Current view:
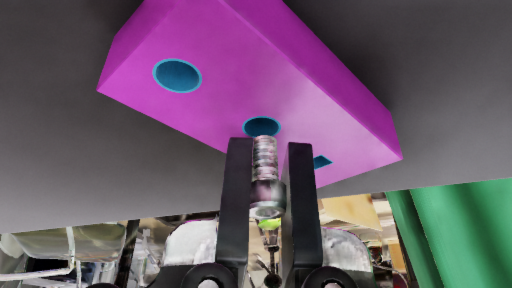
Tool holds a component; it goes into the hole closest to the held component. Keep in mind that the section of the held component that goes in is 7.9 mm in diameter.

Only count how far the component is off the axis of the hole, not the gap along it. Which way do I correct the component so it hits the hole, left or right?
left
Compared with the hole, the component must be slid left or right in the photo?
Left
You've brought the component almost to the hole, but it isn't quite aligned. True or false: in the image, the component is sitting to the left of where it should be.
False
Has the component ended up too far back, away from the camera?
No
